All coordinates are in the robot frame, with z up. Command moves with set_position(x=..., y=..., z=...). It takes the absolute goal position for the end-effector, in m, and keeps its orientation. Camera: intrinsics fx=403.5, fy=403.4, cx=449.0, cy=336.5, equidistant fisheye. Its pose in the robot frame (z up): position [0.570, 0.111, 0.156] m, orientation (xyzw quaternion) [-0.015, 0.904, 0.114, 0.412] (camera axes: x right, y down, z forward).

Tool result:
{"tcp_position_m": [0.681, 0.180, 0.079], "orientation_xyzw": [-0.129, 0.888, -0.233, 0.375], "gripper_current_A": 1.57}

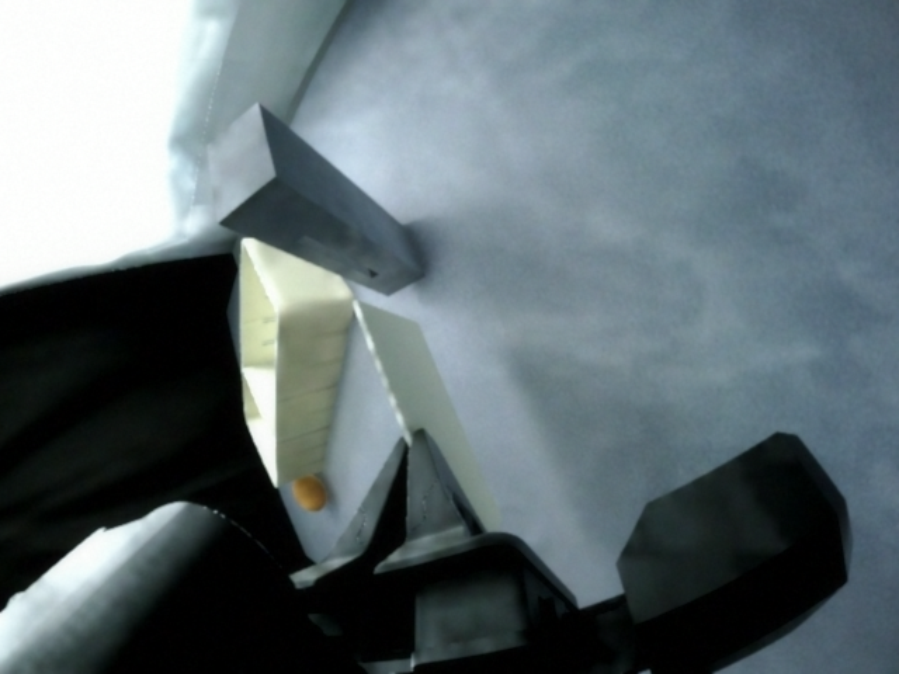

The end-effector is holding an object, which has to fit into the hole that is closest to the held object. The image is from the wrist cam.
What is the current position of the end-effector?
[0.681, 0.180, 0.079]

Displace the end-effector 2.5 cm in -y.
set_position(x=0.681, y=0.155, z=0.079)

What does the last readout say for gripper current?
1.57 A
